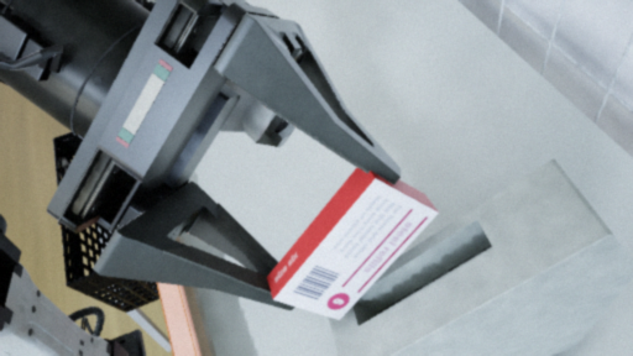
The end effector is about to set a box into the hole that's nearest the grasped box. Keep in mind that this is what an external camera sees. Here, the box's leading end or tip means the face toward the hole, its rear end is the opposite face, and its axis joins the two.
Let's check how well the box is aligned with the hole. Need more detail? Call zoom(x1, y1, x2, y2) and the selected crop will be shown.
zoom(240, 66, 530, 356)
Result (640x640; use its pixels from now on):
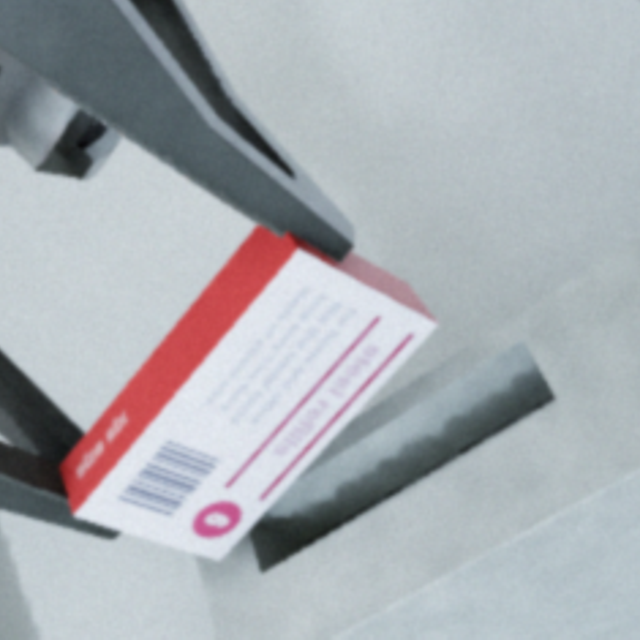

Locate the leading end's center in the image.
[311, 425]

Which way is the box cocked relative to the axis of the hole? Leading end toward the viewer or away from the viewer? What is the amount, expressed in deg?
7.0 degrees toward

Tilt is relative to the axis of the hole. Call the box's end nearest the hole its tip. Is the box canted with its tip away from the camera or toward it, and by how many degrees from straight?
Tip toward the camera, 7.0°

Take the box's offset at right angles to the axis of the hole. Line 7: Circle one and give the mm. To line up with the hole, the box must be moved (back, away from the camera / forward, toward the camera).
Forward, toward the camera, 13.8 mm

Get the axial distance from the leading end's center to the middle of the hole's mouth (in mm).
7.4

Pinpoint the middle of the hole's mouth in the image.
[387, 460]

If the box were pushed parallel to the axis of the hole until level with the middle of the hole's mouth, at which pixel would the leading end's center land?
[332, 438]

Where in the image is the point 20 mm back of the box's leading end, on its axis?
[236, 394]

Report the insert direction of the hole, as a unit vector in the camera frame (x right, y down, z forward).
[0.64, 0.44, 0.63]

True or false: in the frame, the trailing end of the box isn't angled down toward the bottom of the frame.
False

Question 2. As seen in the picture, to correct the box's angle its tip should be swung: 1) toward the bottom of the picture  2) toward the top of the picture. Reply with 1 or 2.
1

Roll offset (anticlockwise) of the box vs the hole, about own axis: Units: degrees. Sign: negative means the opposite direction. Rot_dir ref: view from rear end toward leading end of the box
+10.4

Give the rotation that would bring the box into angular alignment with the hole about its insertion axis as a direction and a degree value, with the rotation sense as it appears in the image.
clockwise 10.4 deg

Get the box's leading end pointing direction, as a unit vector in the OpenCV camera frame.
[0.76, 0.37, 0.53]

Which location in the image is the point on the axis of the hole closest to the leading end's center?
[366, 448]

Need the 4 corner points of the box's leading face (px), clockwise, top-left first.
[408, 282], [440, 324], [220, 562], [200, 513]

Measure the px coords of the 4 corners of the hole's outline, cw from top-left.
[243, 513], [522, 338], [556, 398], [261, 574]
